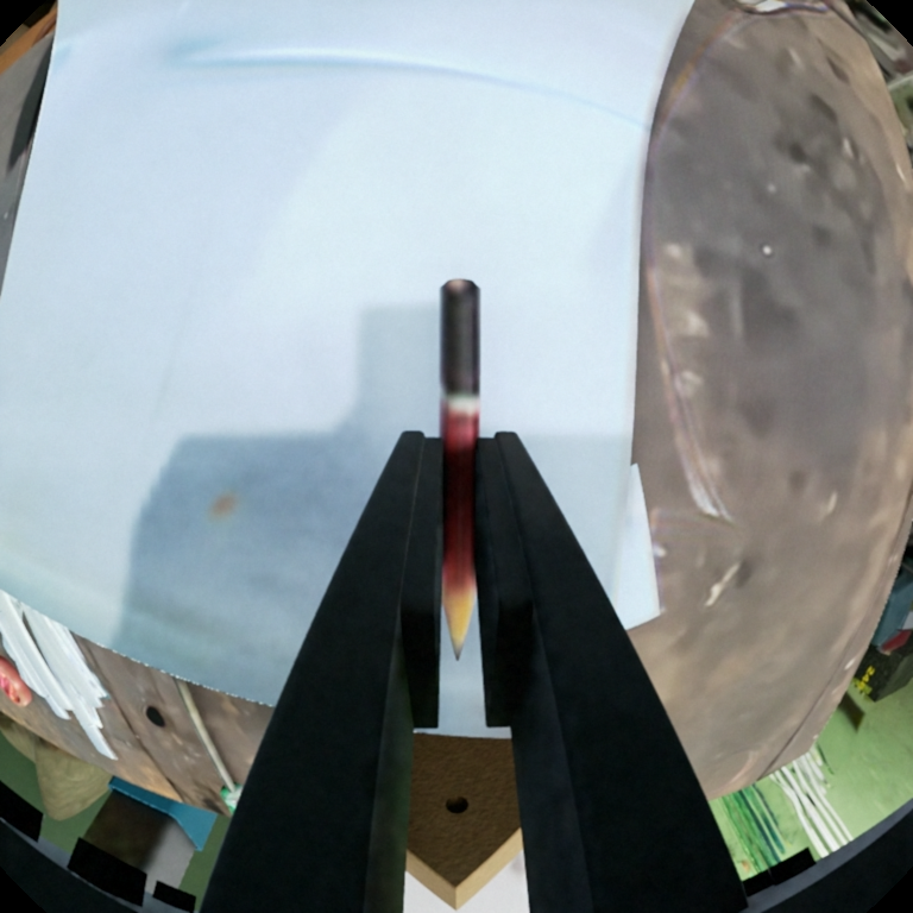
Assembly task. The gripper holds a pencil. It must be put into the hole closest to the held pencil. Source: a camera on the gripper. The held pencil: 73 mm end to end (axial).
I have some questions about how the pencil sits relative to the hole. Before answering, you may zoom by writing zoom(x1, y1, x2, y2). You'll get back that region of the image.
zoom(250, 460, 660, 870)
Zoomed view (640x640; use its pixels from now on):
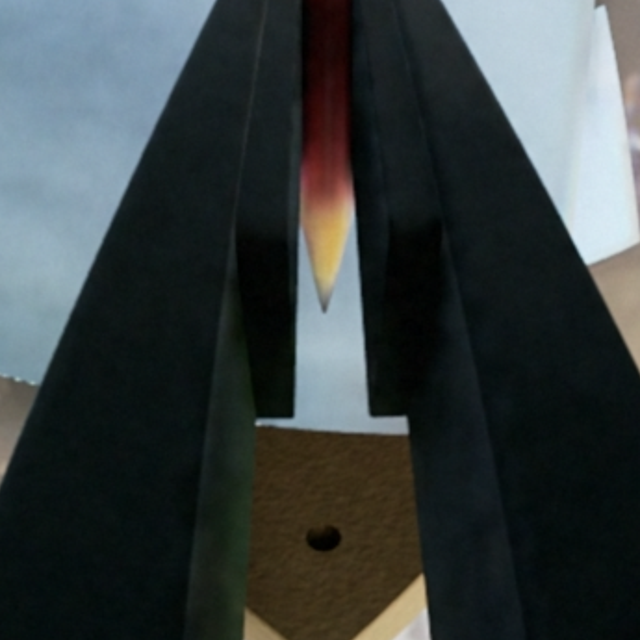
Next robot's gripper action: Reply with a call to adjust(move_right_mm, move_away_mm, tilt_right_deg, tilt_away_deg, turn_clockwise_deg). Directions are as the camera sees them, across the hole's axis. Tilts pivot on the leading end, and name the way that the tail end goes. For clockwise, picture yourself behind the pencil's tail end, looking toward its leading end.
adjust(-0.3, 1.6, -1, -6, 0)
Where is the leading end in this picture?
(324, 312)
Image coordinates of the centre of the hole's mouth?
(323, 537)
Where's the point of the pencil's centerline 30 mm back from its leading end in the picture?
(326, 96)
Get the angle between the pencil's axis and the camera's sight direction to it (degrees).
55°
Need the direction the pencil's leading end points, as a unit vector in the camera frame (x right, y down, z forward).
[-0.01, 0.99, 0.13]
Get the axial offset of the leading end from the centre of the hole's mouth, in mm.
63.4 mm
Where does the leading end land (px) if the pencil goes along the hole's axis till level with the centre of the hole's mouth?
(325, 544)
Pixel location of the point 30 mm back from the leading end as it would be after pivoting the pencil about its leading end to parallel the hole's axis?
(323, 105)
